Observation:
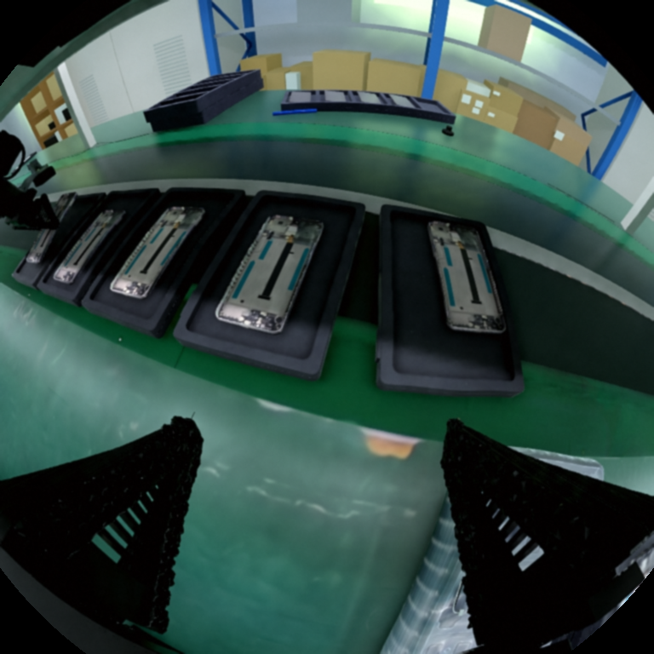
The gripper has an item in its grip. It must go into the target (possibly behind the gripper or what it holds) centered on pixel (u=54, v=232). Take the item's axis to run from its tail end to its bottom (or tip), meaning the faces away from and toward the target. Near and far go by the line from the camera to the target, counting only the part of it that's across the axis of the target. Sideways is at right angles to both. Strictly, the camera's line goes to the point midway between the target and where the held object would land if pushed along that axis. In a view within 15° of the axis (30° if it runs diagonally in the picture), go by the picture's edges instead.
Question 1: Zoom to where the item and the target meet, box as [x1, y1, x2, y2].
[0, 190, 190, 380]
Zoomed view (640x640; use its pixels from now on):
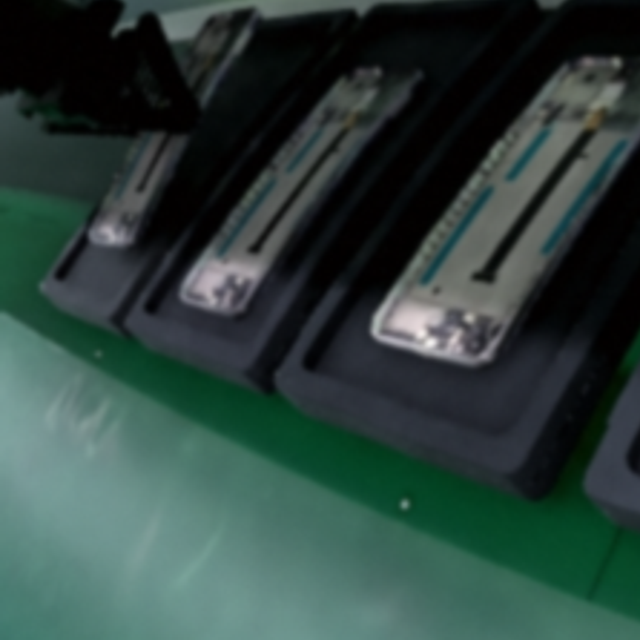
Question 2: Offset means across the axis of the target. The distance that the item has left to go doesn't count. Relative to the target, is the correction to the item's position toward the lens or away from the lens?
Away from the lens
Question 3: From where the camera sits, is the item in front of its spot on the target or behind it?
in front
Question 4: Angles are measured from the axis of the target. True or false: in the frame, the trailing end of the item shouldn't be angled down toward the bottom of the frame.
True
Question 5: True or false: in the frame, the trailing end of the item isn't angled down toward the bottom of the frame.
False
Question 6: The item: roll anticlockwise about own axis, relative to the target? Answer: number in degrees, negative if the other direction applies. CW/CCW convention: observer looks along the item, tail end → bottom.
1
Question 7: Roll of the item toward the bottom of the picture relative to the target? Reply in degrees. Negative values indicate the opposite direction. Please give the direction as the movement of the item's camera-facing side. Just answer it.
-1
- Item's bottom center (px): (174, 126)
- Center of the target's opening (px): (183, 144)
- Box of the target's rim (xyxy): [51, 18, 338, 301]
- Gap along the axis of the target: 21.9 mm
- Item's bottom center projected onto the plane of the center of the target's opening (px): (192, 150)
